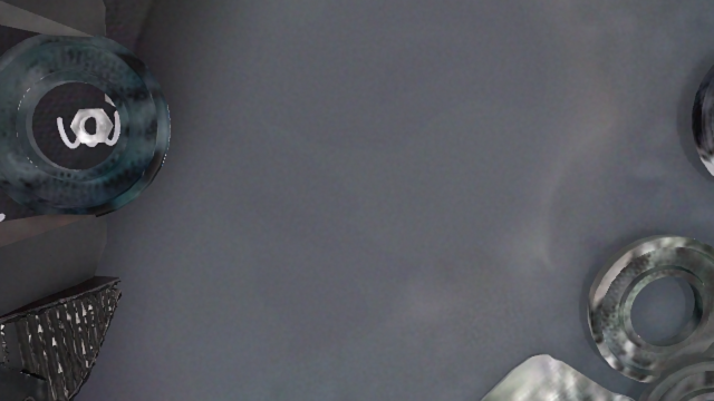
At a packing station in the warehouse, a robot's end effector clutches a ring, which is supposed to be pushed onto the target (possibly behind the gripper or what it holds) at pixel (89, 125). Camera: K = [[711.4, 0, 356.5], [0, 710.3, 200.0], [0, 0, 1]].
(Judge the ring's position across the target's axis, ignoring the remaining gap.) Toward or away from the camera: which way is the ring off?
Away from the camera

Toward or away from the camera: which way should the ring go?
Toward the camera
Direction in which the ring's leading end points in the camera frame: [-0.14, -0.08, 0.99]
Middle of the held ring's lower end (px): (78, 126)
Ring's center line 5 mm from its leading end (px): (73, 125)

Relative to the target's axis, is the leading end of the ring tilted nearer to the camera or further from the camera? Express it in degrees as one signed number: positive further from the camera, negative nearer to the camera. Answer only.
3

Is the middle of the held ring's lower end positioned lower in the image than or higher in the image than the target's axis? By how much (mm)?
0 mm
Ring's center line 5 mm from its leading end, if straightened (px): (72, 126)
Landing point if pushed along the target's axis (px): (82, 126)
